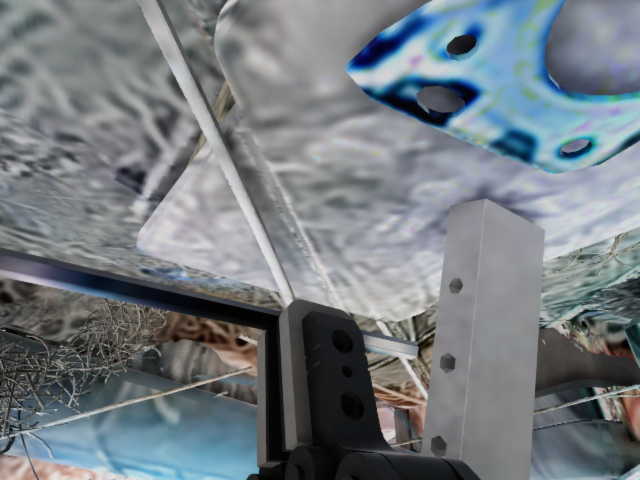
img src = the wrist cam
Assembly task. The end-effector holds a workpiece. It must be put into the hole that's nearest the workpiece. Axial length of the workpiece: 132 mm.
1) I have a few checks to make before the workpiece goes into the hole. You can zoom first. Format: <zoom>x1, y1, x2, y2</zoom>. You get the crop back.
<zoom>350, 310, 470, 430</zoom>
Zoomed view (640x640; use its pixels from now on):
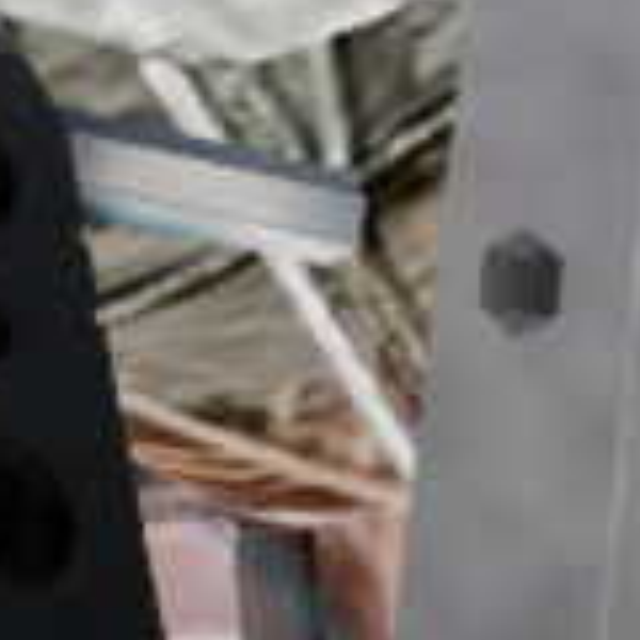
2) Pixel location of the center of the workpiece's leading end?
(334, 217)
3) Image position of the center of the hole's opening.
(519, 282)
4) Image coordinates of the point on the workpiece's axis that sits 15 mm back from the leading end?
(147, 177)
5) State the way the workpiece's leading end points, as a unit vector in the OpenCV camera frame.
[0.85, 0.28, 0.45]
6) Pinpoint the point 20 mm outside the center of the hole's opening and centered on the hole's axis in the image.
(309, 242)
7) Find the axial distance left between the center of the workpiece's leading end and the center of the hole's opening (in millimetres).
18 mm
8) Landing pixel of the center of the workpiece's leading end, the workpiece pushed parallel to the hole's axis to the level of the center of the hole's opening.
(521, 255)
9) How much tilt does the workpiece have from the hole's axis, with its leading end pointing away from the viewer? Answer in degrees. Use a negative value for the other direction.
-4
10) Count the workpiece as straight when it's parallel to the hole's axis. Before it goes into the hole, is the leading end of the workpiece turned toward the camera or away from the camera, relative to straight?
toward
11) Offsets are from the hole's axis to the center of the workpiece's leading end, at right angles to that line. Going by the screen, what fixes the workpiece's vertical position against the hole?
Bring it lower
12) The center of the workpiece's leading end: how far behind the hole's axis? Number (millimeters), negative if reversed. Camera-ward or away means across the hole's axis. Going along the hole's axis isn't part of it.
0
